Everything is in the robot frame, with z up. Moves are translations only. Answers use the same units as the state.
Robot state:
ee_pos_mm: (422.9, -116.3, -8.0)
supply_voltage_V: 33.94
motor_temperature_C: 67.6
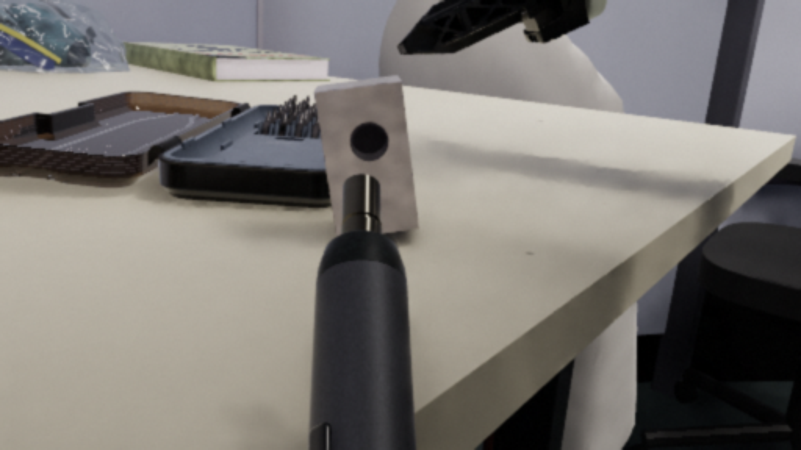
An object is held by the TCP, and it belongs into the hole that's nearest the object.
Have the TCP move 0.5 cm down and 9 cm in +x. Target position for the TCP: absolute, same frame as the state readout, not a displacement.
(512.9, -116.3, -13.0)
